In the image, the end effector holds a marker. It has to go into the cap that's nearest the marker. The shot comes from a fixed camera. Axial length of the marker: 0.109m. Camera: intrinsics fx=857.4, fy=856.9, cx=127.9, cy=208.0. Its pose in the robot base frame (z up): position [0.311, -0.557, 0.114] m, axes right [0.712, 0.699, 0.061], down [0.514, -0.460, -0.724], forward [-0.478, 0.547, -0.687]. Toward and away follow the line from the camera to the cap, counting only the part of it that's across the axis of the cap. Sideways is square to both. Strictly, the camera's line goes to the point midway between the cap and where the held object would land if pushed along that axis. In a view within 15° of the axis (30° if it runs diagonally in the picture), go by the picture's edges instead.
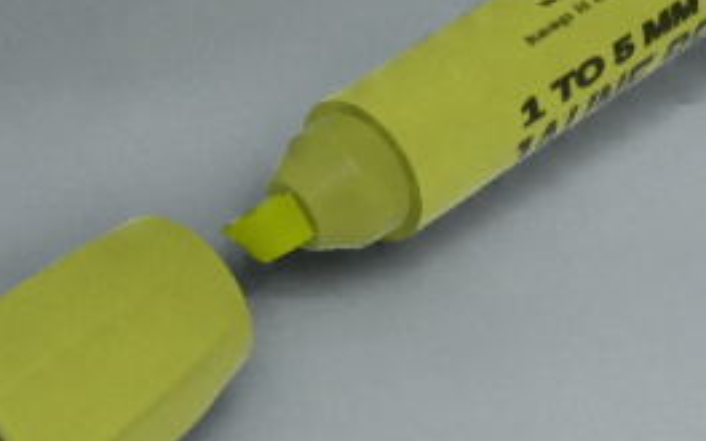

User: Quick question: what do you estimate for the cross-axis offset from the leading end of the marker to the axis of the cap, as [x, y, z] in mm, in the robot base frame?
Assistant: [0.3, 0.0, -0.7]
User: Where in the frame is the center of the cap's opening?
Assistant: [182, 293]
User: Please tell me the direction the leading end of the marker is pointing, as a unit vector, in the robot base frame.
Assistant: [-0.18, -0.97, -0.18]
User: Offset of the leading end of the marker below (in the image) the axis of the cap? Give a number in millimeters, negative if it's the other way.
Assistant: -0.5
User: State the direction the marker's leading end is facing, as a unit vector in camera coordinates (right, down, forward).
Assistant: [-0.81, 0.48, -0.32]
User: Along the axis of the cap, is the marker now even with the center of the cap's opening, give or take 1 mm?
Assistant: No
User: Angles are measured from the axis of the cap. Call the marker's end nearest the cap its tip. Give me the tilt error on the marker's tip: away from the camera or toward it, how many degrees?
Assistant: Away from the camera, 14°
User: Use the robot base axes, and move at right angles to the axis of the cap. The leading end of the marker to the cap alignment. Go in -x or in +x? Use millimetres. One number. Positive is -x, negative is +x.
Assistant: -0.3
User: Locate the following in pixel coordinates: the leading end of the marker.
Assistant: [232, 247]
